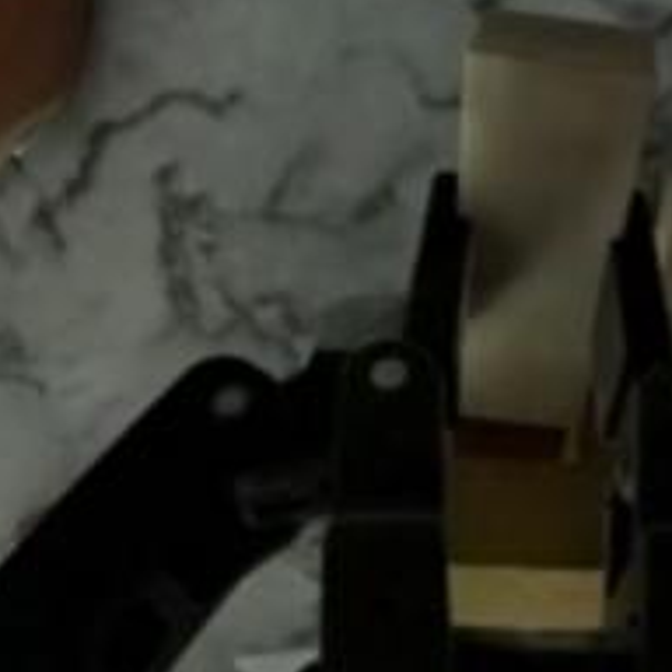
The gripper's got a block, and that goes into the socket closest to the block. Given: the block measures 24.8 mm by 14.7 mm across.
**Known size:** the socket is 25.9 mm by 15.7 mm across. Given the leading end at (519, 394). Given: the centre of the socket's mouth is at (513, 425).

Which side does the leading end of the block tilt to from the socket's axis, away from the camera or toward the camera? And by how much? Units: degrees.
Toward, 3 degrees
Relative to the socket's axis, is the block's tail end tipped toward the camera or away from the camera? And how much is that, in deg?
Away, 3 degrees
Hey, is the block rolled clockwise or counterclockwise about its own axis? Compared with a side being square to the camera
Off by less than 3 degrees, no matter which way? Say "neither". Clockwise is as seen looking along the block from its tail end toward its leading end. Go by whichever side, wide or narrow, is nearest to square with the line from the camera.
neither
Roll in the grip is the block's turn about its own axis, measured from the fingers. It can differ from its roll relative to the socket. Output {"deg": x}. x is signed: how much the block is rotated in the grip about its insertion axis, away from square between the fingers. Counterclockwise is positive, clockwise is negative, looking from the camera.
{"deg": -5}
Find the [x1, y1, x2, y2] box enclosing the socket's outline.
[447, 390, 578, 462]
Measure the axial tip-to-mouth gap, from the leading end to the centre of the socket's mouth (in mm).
6.7 mm
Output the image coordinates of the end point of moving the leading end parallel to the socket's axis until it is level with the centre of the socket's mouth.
(516, 413)
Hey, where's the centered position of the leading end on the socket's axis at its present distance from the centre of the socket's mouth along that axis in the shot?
(516, 406)
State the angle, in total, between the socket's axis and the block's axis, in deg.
3 degrees
